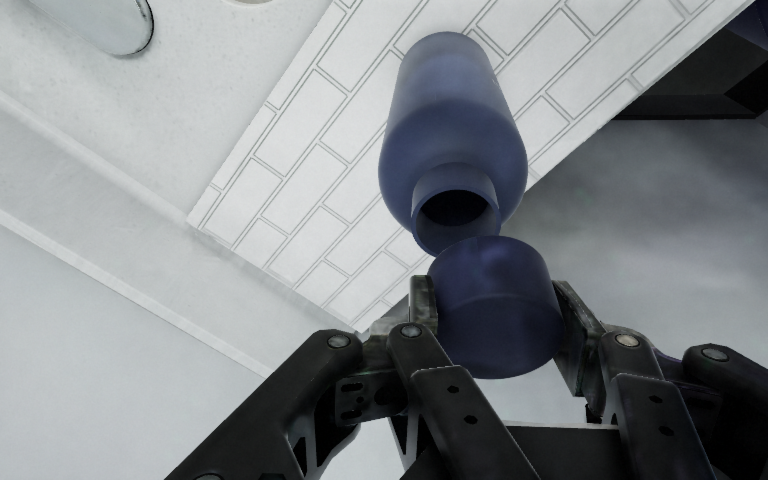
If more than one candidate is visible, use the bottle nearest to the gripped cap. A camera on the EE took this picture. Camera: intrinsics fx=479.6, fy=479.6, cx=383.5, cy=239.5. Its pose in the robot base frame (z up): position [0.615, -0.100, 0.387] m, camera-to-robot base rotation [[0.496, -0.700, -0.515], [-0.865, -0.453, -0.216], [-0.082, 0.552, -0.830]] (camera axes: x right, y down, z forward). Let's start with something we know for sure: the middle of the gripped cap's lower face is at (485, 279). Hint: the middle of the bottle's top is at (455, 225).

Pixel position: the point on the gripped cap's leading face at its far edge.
(488, 318)
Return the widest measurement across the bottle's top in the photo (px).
90
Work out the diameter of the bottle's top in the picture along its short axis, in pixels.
76
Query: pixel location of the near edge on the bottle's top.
(450, 185)
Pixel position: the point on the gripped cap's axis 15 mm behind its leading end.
(490, 311)
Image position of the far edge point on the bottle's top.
(460, 261)
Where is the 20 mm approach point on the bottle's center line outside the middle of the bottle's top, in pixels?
(457, 253)
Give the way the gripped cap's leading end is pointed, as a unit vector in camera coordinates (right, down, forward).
[0.04, -0.65, 0.76]
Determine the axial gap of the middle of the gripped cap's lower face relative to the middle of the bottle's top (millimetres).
31.2
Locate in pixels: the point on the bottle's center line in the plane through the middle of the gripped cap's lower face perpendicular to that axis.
(459, 271)
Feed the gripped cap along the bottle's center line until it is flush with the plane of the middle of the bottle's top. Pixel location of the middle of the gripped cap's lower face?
(478, 232)
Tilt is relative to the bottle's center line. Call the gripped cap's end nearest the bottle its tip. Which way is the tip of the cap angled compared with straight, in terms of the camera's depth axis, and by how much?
Toward the camera, 7°
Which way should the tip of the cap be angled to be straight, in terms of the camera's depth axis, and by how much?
Away from the camera, 7°
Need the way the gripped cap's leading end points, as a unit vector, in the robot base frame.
[0.08, 0.09, -0.99]
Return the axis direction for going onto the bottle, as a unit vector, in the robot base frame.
[0.00, 0.00, -1.00]
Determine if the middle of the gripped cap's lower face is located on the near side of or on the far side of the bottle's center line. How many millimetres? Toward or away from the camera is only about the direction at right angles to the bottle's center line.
4.7 mm to the far side
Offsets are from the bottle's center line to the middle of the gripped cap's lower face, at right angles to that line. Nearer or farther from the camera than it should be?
farther
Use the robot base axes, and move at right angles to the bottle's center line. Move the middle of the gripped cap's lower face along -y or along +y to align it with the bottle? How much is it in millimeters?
9.7 mm +y
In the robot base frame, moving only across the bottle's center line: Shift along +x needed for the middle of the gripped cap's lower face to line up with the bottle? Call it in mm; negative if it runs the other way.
-2.2
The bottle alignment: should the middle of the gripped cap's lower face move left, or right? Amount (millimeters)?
8.8 mm left
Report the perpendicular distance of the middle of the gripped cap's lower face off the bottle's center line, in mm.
9.9
